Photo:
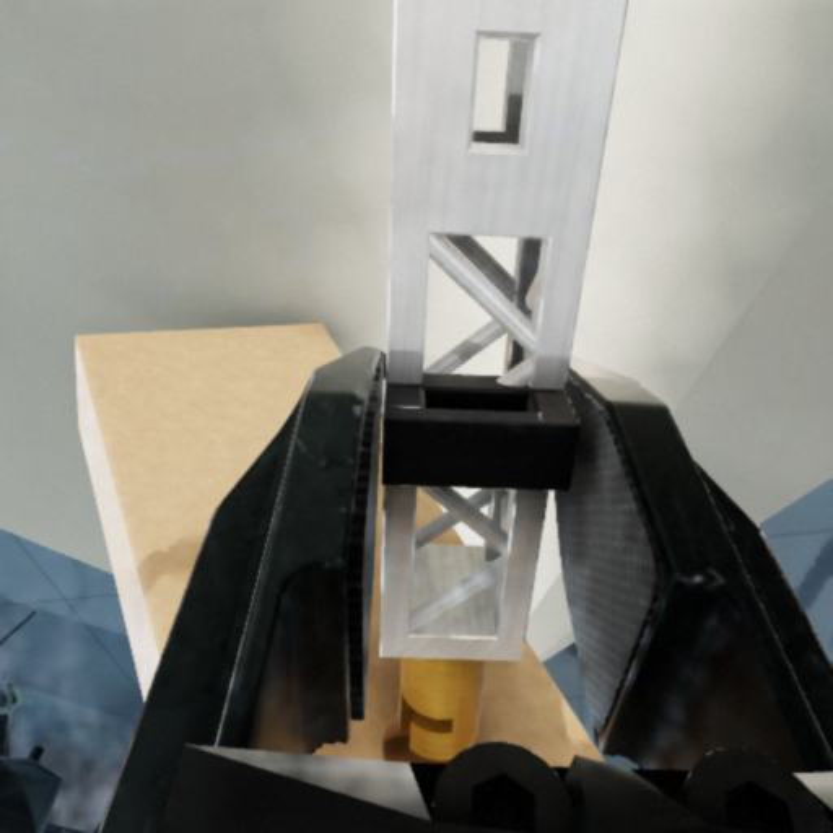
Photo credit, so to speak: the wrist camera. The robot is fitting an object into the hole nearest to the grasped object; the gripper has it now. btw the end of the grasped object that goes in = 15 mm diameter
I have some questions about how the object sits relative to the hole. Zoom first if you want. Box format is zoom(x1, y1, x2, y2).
zoom(290, 373, 750, 833)
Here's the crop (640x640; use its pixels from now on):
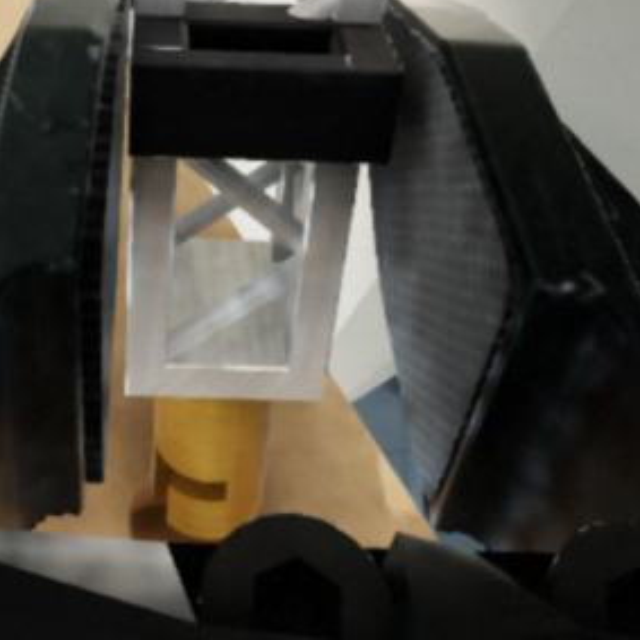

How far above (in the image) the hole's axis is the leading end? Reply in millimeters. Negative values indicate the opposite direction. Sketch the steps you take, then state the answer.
Leading end at [206, 492], hole at [194, 524]
Gap along the axis ≈ 5.0 mm
Pushed straight in, it lands at [195, 509]
Its miss has a component of 15.7 px up in the image
Scale that way ≈ 7.26 px/mm
Offset = 15.7 / 7.26 = 2.2 mm
=> 2.2

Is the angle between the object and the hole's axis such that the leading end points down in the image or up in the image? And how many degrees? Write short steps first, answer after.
Leading end at [206, 492]
50 mm back along its center line: [231, 194]
If it were straight, that would be at [345, 267]
The difference has a component of 67.9 px up in the image
At about 7.22 px/mm, that's 67.9 / 7.22 = 9.4 mm
Its tail end leans asin(9.4 / 50) = 11° that way, so its leading end points down in the image
=> down, 11°

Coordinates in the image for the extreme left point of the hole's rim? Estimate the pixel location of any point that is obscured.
[129, 516]

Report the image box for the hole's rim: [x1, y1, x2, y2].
[129, 459, 258, 597]

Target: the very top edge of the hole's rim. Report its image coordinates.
[193, 460]

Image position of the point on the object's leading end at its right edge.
[260, 491]

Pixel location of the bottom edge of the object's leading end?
[208, 543]

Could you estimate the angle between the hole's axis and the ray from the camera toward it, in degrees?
30°

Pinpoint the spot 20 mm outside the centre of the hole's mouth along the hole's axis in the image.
[239, 453]
